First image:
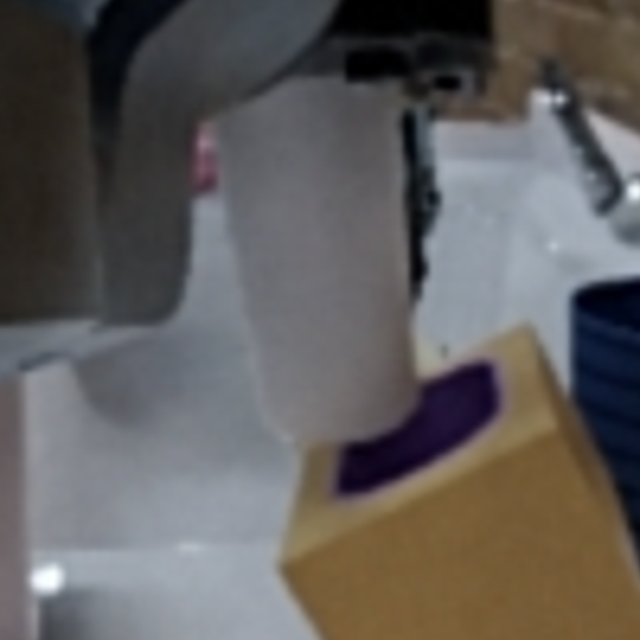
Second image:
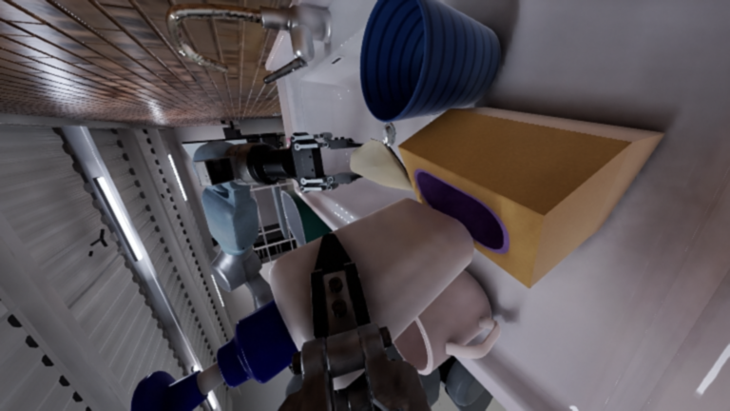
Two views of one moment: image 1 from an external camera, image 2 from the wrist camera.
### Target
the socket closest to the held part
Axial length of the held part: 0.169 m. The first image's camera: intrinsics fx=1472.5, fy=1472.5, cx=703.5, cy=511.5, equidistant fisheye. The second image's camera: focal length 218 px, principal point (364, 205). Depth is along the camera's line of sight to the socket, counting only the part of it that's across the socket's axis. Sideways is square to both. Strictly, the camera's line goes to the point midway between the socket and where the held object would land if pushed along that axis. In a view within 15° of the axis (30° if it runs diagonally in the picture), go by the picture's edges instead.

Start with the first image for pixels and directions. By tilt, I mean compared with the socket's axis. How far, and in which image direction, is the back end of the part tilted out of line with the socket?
19° to the right
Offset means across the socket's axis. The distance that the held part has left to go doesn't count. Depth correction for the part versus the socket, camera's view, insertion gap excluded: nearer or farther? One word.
nearer
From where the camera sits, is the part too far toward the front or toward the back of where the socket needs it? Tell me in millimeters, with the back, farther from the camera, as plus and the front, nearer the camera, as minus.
+9.8 mm
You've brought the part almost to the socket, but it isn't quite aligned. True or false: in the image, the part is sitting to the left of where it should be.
True
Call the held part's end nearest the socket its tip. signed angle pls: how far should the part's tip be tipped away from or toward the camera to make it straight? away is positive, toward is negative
-15°
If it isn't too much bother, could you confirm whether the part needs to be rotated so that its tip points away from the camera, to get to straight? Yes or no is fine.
No
